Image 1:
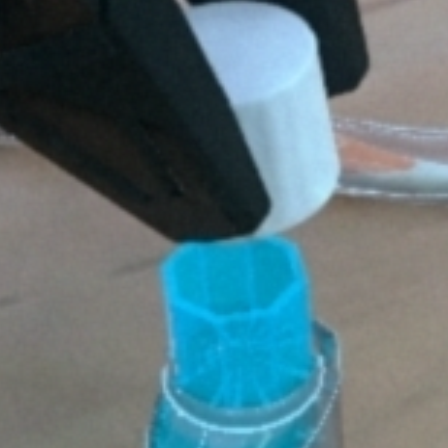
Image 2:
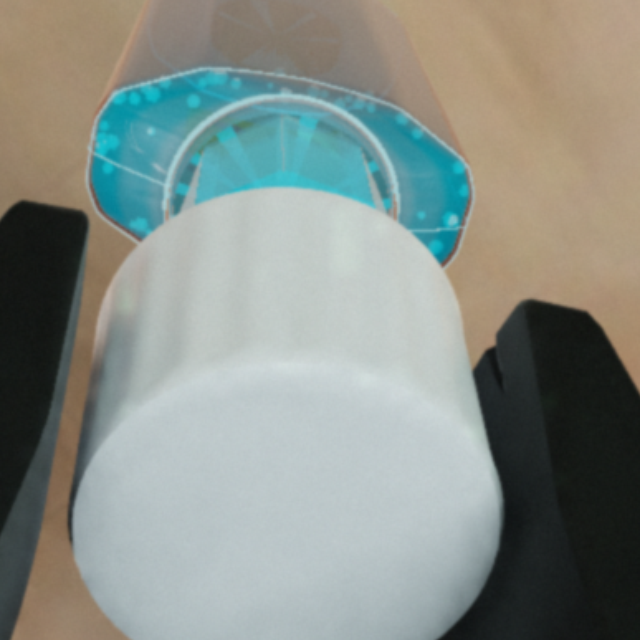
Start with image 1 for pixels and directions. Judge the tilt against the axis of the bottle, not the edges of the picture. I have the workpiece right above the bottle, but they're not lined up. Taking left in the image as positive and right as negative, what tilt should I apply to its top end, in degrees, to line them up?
-5°
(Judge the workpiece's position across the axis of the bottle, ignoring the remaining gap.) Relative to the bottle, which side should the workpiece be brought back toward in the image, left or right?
Left
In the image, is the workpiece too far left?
No
